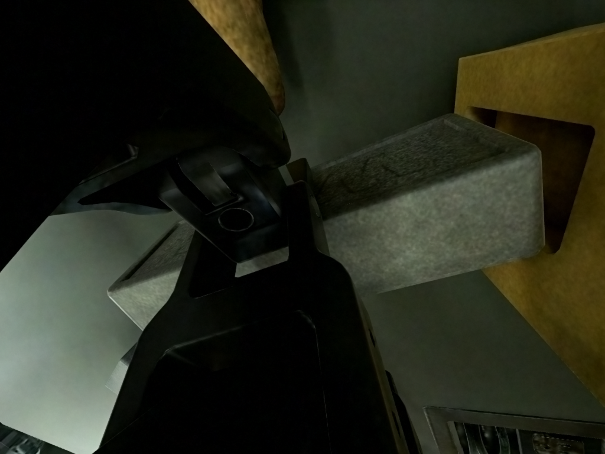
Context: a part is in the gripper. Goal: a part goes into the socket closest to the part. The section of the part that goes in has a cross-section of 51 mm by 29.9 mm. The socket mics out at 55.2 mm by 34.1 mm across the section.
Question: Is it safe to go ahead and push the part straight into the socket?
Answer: No. Swing the part's tail end 12.7° toward the top of the picture and 8.7° to the near side, pivoting on its leading end. Move the part 6 mm to the far side. Then push it straight in.
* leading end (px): (493, 169)
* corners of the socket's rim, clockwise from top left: (466, 105), (598, 121), (555, 262), (457, 190)
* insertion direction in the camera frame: [0.99, -0.11, -0.11]
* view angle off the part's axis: 70.2°
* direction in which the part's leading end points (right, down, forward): [0.91, -0.31, -0.28]
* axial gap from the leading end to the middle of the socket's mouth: 6 mm
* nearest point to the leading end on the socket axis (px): (483, 171)
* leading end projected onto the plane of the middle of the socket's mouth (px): (514, 166)
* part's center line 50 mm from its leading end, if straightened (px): (327, 190)
